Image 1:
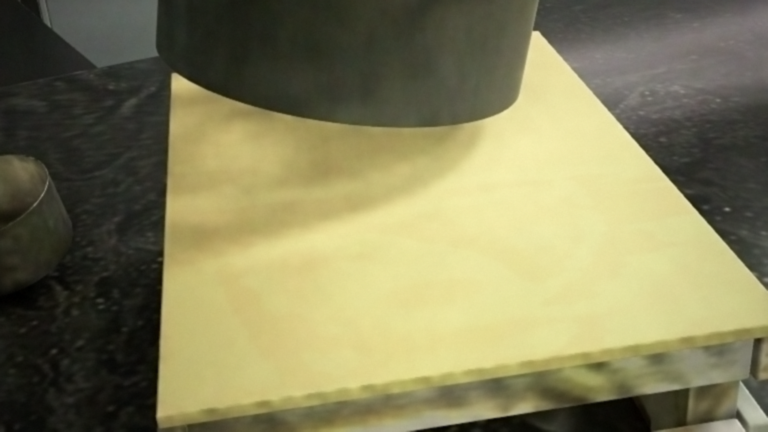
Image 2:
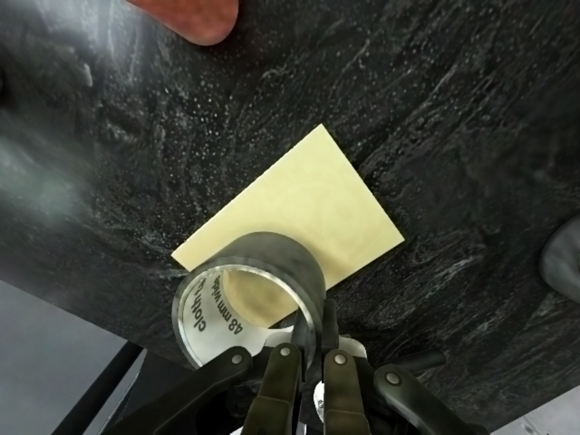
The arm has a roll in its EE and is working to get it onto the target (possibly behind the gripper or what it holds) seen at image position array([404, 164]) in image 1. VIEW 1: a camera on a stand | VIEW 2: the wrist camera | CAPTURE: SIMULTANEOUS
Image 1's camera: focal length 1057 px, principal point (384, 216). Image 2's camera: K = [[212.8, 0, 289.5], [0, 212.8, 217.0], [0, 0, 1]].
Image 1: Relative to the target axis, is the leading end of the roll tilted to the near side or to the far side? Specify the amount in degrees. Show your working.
If it were straight, the roll would be seen about 69° from end-on
It's seen about 73° from end-on
Its tail end leans 73 - 69 = 4° to the far side, so its leading end points to the near side
Answer: Near side, 4 degrees
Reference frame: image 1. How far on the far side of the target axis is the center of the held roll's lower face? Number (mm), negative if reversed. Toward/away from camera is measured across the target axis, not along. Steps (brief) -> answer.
Image 1: leading end at (340, 60), target at (404, 164)
Image 2: leading end at (267, 286), target at (285, 248)
Let g be the gap along the axis, d the offset away from image 1's camera, and s the offset to the right in image 1
s ≈ -13.1 mm
In image 1 it looks 26.2 mm out along the axis: 0.89 g + 0.45 d + 0.01 s = 26.2
In image 2 it looks -11.3 mm across the axis (right is positive): -0.8 d - 0.6 s = -11.3
Solving: g = 17.5 mm, d = 24.0 mm
Answer: 24.0
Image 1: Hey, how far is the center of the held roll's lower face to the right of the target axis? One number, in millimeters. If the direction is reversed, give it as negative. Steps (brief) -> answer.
Leading end at (340, 60), target at (404, 164)
Gap along the axis ≈ 17.5 mm
Pushed straight on, it lands at (346, 126)
Its miss has a component of 54.2 px left
Scale that way ≈ 4.14 px/mm
Offset = 54.2 / 4.14 = 13.1 mm
Answer: -13.1
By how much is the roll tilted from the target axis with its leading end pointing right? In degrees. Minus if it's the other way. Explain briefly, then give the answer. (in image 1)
Leading end at (340, 60)
10 mm back along its center line: (345, 20)
If it were straight, that would be at (336, 21)
The difference has a component of 8.7 px right
At about 4.18 px/mm, that's 8.7 / 4.18 = 2.1 mm
Its tail end leans asin(2.1 / 10) = 12° that way, so its leading end points left
Answer: -12
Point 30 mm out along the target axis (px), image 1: (396, 41)
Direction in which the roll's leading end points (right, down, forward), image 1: [-0.14, 0.89, 0.42]
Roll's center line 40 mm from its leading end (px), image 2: (248, 321)
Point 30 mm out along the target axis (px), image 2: (283, 269)
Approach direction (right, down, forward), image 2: [0.01, -0.34, 0.94]
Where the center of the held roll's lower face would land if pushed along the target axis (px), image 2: (270, 273)
